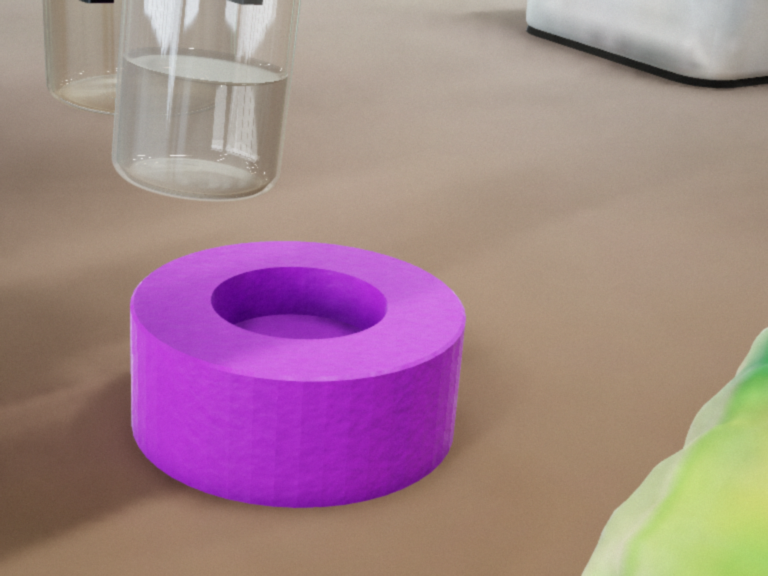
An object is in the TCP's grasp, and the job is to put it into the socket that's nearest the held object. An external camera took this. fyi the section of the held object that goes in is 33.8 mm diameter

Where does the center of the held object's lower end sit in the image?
(195, 181)
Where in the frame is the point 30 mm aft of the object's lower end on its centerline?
(209, 33)
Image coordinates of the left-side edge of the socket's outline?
(210, 298)
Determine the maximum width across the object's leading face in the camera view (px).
160 px
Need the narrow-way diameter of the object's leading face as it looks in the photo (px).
43 px
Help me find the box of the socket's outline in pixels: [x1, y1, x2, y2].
[211, 267, 388, 339]
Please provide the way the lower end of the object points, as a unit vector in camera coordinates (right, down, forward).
[-0.14, 0.93, 0.34]
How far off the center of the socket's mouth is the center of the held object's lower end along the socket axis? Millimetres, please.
17 mm
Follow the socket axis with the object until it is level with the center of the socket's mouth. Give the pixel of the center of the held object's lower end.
(194, 261)
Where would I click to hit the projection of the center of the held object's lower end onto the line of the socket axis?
(303, 217)
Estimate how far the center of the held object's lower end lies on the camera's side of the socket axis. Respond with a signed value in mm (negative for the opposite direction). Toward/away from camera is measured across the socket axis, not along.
-19
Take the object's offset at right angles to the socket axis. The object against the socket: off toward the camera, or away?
away
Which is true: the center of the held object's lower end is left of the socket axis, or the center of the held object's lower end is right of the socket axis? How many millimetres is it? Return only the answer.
left, 21 mm
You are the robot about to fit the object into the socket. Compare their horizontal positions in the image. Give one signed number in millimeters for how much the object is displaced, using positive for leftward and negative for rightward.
+21 mm
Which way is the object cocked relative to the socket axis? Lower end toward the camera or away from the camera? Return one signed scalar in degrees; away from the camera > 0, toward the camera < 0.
-3.0
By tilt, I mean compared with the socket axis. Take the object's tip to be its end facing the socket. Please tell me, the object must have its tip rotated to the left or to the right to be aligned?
To the right.
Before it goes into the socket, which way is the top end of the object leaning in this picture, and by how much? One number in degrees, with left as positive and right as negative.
-4.5°
